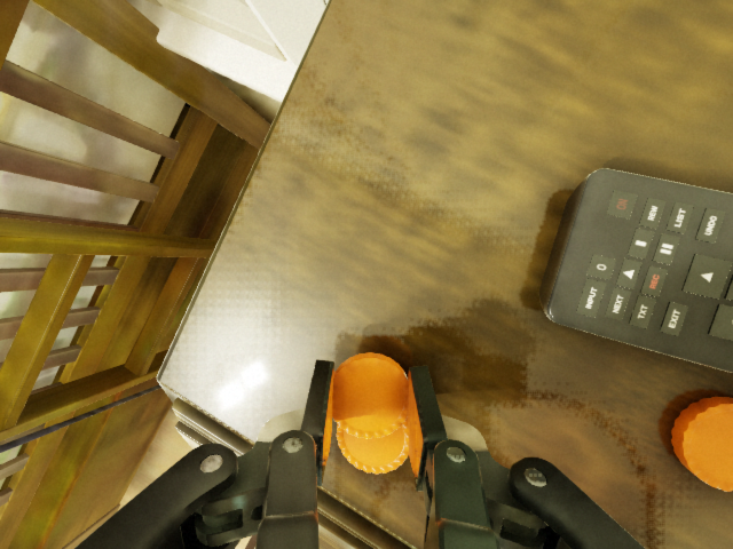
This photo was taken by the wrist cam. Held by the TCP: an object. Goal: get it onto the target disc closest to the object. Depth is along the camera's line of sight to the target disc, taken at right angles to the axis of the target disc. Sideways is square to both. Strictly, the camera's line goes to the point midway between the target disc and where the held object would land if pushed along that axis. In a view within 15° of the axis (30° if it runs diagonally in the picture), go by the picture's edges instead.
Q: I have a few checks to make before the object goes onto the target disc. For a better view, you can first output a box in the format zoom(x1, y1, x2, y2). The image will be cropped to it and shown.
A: zoom(210, 230, 520, 540)
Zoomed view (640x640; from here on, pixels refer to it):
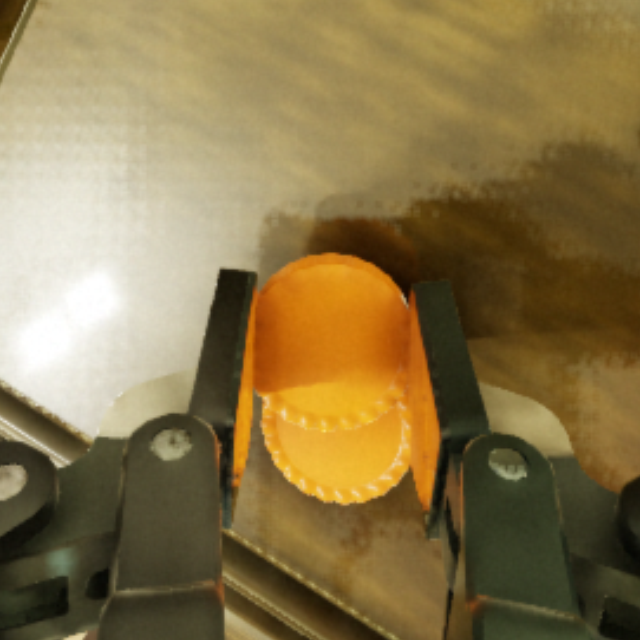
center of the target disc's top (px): (337, 427)
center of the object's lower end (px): (330, 333)
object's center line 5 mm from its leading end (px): (330, 345)
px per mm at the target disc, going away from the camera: 4.7
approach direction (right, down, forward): [0.18, -0.05, 0.98]
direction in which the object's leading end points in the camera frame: [0.00, -0.09, 1.00]
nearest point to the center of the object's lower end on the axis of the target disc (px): (332, 443)
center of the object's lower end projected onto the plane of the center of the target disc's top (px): (335, 322)
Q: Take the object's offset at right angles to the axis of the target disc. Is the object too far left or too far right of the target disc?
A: left
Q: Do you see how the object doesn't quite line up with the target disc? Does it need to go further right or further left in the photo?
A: It needs to go further right.
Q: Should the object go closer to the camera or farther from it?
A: Farther
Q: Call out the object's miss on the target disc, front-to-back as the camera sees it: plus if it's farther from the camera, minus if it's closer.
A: -19.9 mm
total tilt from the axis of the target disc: 11 degrees
